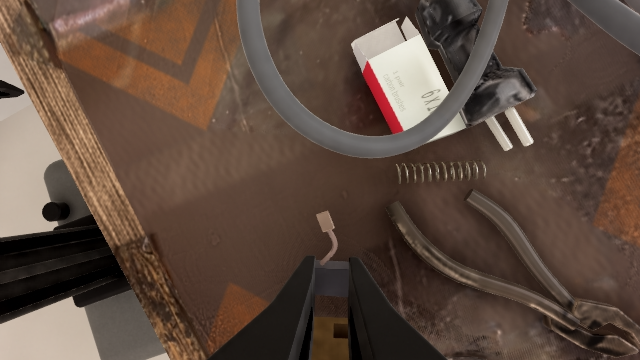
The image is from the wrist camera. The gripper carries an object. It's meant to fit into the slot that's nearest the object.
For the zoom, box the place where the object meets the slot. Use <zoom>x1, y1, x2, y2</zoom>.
<zoom>220, 160, 420, 360</zoom>
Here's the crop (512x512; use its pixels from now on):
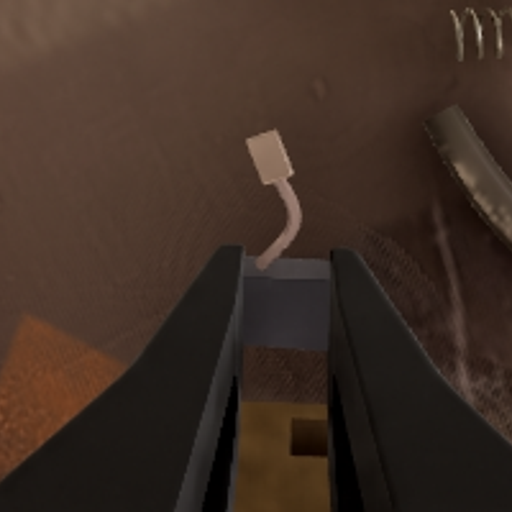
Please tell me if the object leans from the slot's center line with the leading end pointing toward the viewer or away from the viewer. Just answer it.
Toward
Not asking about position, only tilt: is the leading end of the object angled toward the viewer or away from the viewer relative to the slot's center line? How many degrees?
Toward, 4°
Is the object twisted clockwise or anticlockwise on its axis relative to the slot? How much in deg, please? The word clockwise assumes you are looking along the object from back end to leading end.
Clockwise, 5°
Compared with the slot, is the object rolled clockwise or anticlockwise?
Clockwise
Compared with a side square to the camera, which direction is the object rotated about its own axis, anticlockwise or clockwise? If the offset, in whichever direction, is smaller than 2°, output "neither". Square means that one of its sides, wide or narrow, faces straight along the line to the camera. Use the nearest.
Clockwise
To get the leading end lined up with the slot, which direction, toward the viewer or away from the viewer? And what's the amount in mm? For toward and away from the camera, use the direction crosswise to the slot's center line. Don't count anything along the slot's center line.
Away, 12.6 mm
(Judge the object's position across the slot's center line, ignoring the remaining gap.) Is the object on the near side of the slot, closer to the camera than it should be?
Yes
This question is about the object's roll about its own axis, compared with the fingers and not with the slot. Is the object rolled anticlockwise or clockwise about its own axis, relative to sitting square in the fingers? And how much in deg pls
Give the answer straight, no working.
Clockwise, 6°
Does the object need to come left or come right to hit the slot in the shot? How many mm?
Right, 7.7 mm
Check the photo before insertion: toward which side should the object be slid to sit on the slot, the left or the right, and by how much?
The right, 7.7 mm
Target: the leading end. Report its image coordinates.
x=285, y=338
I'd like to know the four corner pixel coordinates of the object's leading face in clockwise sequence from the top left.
x=241, y=323, x=335, y=329, x=333, y=353, x=234, y=346
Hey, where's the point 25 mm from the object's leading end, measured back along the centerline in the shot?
x=283, y=156
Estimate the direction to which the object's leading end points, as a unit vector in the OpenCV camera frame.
[0.02, 0.96, 0.29]
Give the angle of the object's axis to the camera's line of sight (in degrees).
56°
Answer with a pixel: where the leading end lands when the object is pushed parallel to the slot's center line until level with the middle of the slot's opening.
x=284, y=503
